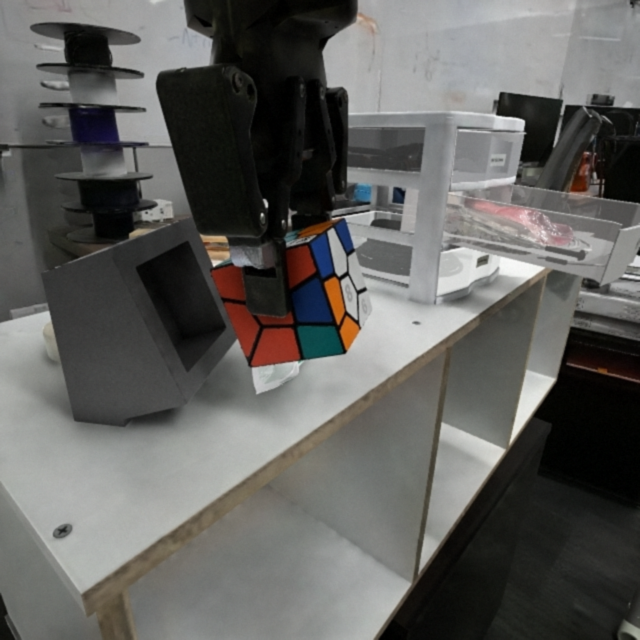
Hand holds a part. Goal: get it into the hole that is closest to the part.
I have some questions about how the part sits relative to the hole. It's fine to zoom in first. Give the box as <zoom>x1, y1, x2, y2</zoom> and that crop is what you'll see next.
<zoom>70, 160, 370, 460</zoom>
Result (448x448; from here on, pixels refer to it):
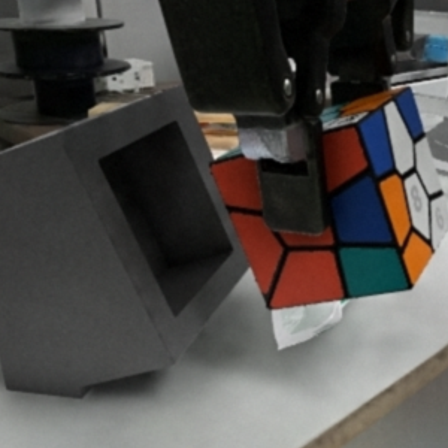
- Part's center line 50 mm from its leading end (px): [392, 184]
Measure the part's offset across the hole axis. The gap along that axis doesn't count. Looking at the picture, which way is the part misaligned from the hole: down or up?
Down
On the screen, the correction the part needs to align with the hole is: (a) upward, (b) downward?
(a) upward
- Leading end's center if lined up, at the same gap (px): [264, 185]
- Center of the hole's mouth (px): [175, 212]
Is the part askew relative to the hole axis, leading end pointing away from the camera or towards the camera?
Away
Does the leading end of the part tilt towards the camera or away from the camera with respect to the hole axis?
Away
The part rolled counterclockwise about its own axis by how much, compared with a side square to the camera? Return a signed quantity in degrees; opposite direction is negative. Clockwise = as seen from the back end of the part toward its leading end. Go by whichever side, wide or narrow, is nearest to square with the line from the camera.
14.6
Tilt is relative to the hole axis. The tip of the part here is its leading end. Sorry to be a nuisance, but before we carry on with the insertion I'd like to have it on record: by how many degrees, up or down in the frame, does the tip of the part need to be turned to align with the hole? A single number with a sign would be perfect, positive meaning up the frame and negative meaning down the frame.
-2.7°
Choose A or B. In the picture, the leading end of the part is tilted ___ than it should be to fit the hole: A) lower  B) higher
B
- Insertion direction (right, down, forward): [-0.93, 0.25, 0.26]
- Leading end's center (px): [275, 210]
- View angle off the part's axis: 57.2 degrees
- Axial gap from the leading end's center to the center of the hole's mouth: 39.4 mm
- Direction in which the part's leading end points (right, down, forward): [-0.89, 0.17, 0.42]
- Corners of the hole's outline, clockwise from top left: [97, 160], [176, 119], [234, 250], [174, 318]
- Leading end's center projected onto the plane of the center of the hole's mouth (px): [186, 236]
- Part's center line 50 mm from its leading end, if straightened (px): [397, 175]
